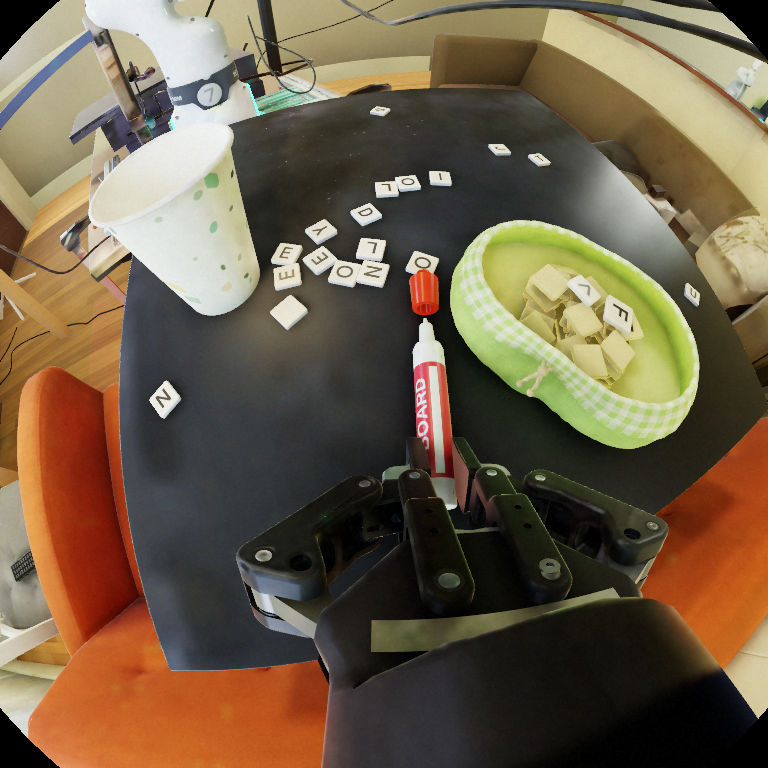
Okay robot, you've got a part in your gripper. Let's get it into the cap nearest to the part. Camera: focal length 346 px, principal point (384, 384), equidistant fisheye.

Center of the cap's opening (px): (425, 308)
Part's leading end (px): (425, 318)
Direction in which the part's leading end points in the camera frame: [0.00, -0.86, 0.51]
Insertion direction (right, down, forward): [0.00, -0.94, 0.35]
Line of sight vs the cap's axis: 57°
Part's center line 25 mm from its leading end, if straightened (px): (427, 354)
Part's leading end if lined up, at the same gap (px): (426, 314)
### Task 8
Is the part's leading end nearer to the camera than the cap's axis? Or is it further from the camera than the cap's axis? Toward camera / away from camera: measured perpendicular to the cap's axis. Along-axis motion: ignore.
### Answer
Further
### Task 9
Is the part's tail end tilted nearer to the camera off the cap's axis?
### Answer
Yes
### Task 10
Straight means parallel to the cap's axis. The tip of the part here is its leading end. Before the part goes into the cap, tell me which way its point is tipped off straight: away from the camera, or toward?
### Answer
Away
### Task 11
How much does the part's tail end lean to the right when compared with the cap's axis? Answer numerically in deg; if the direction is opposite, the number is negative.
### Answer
2
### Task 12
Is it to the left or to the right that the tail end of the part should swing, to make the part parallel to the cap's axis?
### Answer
Left
